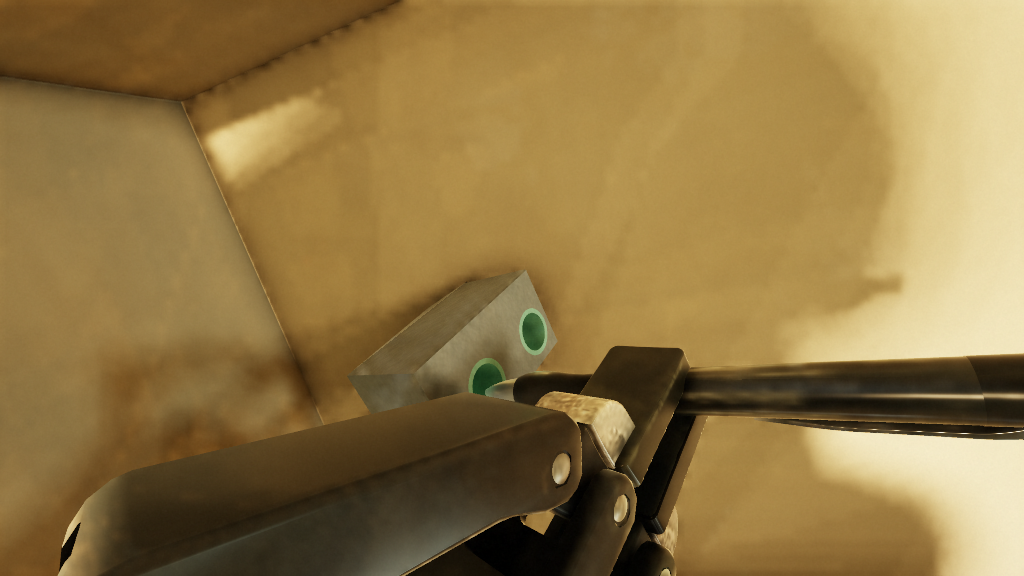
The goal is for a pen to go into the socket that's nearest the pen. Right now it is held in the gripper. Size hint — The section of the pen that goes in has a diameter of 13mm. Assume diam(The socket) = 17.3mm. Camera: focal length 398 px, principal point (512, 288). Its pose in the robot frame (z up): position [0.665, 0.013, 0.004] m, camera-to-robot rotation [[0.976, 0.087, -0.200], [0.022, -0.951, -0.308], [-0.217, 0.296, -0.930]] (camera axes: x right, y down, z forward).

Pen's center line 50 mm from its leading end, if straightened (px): (614, 394)
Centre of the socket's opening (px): (488, 385)
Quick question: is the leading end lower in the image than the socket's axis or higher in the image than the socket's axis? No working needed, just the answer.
Lower
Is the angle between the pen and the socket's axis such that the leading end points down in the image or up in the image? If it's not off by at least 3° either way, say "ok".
ok
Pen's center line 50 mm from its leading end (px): (614, 391)
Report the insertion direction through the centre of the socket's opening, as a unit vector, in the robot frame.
[-0.86, -0.35, -0.37]
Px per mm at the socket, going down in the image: 2.7
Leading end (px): (486, 392)
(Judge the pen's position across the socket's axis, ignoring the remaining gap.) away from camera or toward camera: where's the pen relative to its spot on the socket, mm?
toward camera, 7 mm
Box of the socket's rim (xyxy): [472, 363, 503, 409]
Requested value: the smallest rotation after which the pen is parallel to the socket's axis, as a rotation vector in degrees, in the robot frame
[0, 0, -1]
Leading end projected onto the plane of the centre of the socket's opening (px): (475, 392)
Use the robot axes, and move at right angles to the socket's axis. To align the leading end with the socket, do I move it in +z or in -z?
-z
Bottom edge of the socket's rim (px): (487, 409)
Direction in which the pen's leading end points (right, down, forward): [-0.77, 0.17, 0.62]
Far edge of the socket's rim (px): (503, 386)
